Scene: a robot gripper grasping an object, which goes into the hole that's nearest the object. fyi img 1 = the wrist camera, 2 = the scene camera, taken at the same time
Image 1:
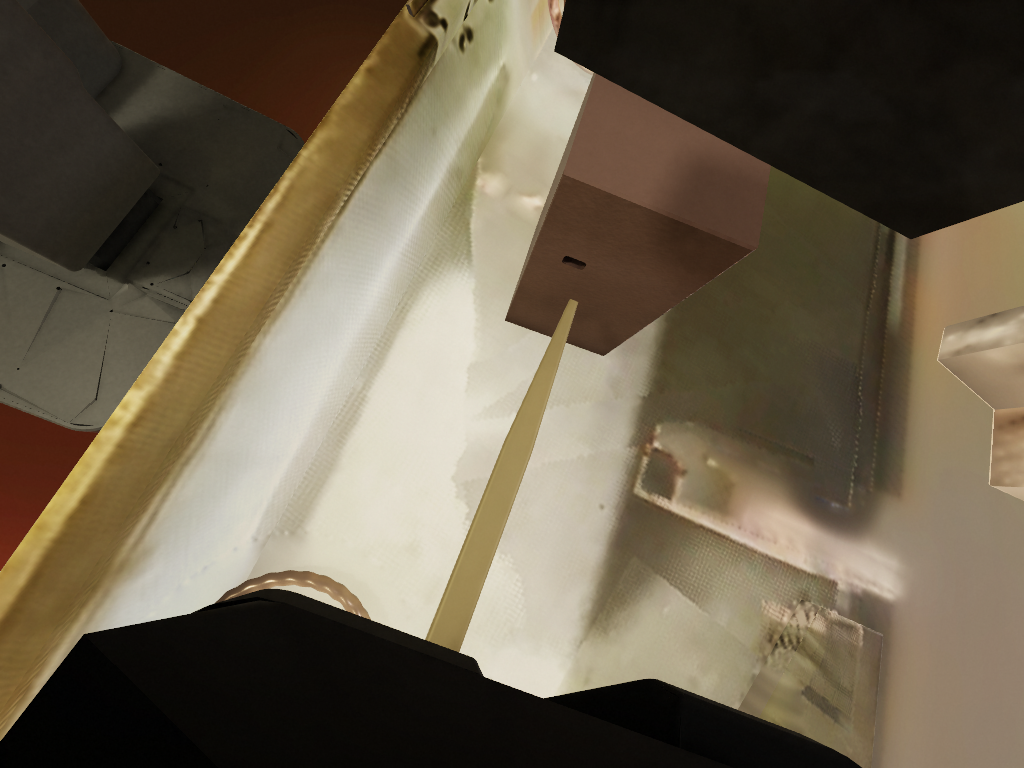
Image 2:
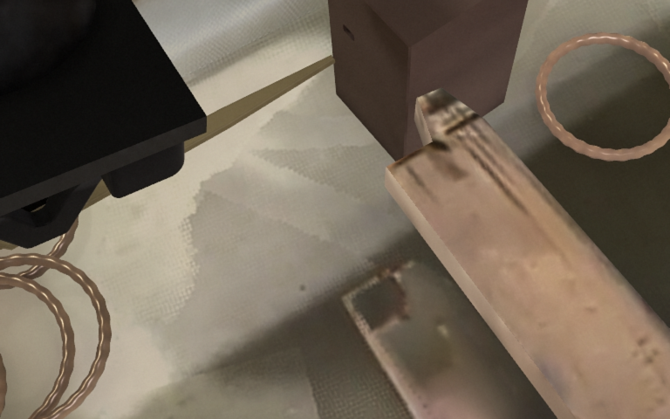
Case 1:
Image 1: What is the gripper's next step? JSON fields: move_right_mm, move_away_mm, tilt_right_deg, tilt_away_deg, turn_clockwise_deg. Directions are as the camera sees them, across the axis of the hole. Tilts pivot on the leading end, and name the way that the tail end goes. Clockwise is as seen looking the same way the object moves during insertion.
{"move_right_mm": -2.8, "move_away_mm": -3.6, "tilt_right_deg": 4, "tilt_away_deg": 1, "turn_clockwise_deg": 1}
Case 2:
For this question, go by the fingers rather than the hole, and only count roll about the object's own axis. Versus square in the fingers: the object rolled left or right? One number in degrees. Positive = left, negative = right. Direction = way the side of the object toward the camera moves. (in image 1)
+2
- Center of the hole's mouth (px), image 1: [574, 263]
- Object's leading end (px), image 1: [573, 301]
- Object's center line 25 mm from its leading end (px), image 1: [541, 384]
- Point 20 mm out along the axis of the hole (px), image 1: [554, 329]
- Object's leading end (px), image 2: [333, 58]
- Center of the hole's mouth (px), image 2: [348, 32]
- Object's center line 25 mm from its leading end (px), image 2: [269, 94]
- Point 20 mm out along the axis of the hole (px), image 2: [300, 63]
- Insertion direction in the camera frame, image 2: [0.81, -0.55, 0.21]
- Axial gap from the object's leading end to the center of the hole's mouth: 9 mm
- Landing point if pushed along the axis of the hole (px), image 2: [355, 44]
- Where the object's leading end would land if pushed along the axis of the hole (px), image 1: [581, 273]
